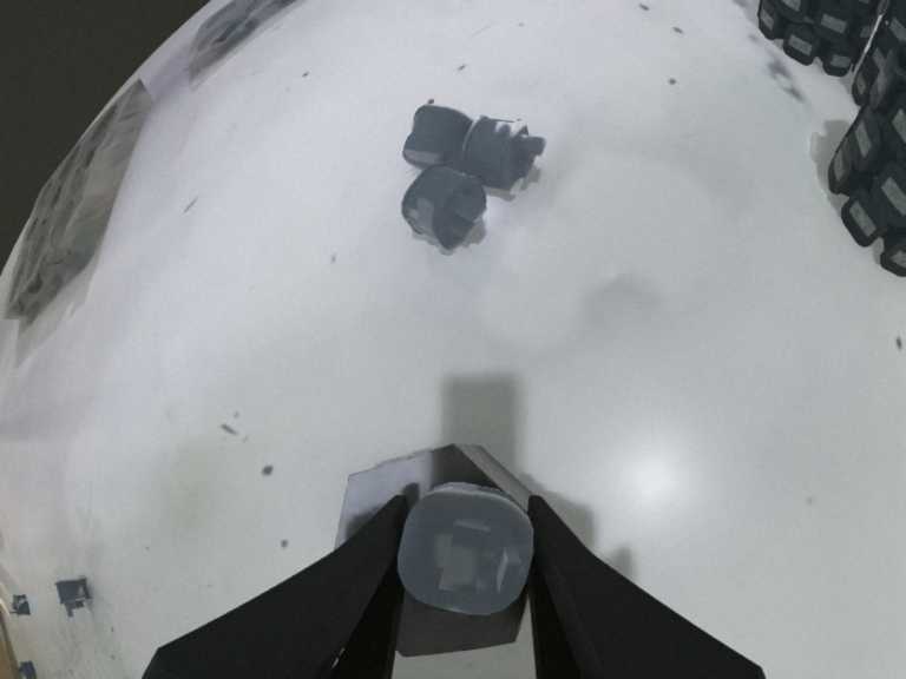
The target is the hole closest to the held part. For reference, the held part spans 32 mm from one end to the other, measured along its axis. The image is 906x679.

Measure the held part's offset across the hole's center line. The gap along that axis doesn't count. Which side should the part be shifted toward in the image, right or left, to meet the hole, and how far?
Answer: Left, 16.1 mm

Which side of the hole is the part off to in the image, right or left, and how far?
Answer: Right, 16.1 mm

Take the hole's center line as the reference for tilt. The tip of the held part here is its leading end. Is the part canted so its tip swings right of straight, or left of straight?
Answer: Left

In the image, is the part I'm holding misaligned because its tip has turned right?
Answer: No

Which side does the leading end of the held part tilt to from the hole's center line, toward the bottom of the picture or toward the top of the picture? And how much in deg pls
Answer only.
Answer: 1 degree up

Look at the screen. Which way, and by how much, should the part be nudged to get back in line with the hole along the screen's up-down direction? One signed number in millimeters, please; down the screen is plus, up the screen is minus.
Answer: +10.3 mm

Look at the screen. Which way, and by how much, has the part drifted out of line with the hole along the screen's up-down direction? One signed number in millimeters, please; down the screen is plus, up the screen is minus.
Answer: -10.3 mm
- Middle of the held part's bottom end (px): (468, 537)
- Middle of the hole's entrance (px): (426, 560)
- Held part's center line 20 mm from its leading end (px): (465, 555)
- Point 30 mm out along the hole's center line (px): (382, 586)
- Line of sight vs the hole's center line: 26 degrees
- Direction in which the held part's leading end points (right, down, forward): [0.07, 0.25, 0.96]
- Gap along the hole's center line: 8.3 mm
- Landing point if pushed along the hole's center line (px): (476, 532)
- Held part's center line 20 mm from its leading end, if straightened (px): (445, 552)
